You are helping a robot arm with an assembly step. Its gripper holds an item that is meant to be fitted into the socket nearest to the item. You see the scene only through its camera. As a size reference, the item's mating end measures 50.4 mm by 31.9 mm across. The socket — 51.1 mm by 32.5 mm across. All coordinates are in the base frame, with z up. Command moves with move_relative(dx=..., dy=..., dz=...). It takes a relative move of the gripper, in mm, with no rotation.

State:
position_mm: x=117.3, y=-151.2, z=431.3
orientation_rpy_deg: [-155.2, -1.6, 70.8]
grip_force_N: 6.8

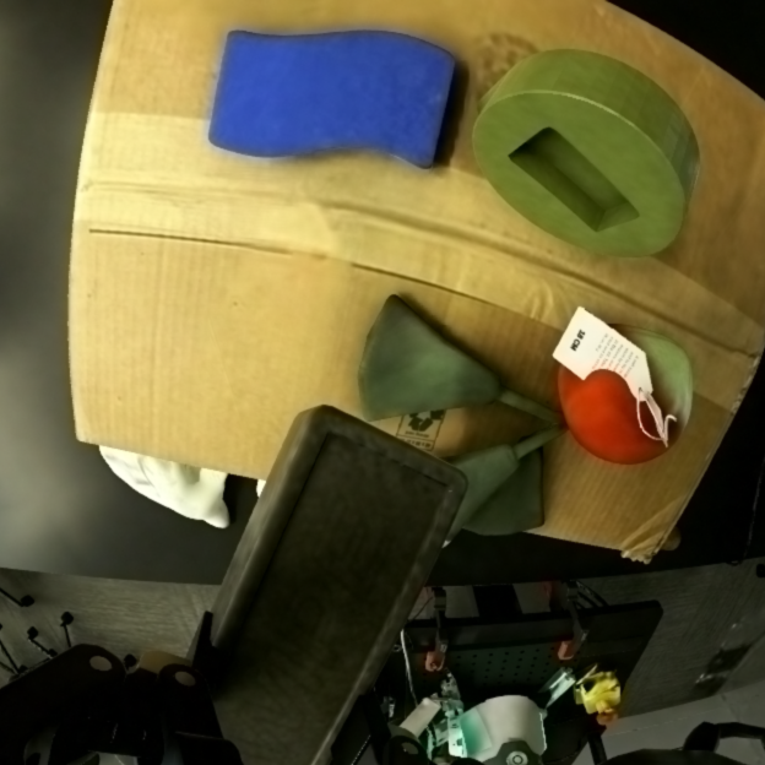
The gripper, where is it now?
x=117.3, y=-151.2, z=431.3
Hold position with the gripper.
move_relative(dx=0.0, dy=0.0, dz=0.0)
